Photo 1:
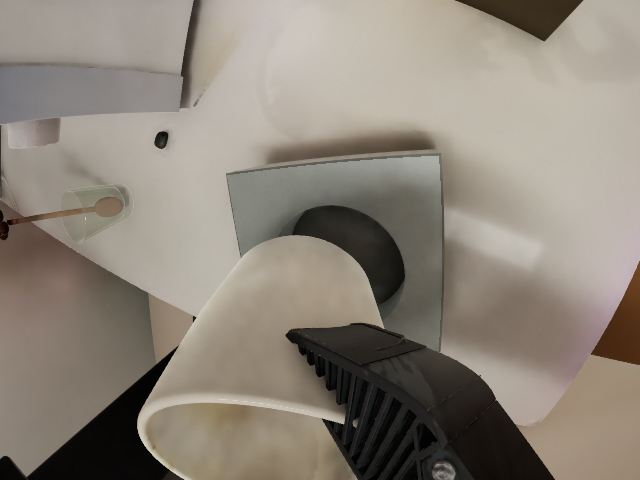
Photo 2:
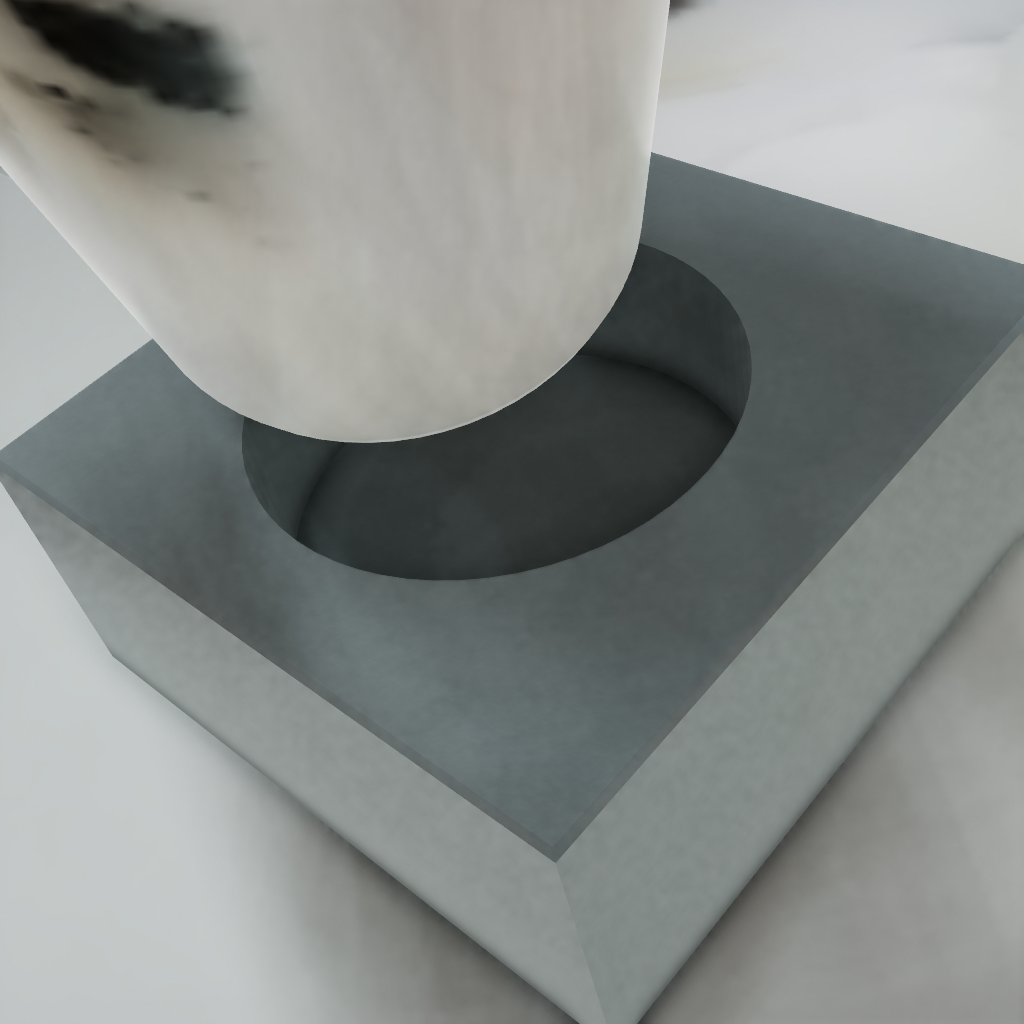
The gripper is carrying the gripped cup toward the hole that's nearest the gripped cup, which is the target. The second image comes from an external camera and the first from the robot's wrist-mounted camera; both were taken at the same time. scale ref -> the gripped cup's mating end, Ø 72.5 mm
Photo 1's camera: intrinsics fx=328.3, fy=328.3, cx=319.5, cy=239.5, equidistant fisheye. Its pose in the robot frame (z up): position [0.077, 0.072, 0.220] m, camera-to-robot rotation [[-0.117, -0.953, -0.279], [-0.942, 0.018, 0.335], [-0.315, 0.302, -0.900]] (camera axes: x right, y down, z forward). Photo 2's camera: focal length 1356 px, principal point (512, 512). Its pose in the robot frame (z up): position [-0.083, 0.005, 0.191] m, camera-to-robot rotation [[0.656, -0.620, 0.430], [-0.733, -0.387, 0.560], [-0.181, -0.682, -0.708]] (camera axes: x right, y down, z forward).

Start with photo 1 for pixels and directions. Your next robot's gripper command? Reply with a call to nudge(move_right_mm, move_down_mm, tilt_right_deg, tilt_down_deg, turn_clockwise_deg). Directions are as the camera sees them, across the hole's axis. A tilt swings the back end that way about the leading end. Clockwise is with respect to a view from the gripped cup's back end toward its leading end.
nudge(10.9, -2.8, -15, -9, 0)
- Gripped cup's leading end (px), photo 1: (300, 294)
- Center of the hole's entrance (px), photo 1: (334, 273)
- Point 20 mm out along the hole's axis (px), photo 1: (323, 290)
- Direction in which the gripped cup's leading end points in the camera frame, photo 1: [0.05, -0.46, 0.89]
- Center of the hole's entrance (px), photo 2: (490, 383)
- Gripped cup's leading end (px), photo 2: (393, 240)
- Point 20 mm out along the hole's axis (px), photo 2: (462, 271)
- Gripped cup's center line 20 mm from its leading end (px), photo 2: (362, 139)
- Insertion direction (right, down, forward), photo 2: [0.18, 0.68, 0.71]
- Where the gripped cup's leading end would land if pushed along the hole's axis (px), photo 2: (429, 364)
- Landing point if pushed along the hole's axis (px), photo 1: (315, 275)
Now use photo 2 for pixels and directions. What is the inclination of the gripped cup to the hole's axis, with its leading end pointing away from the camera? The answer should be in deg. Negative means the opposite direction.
17
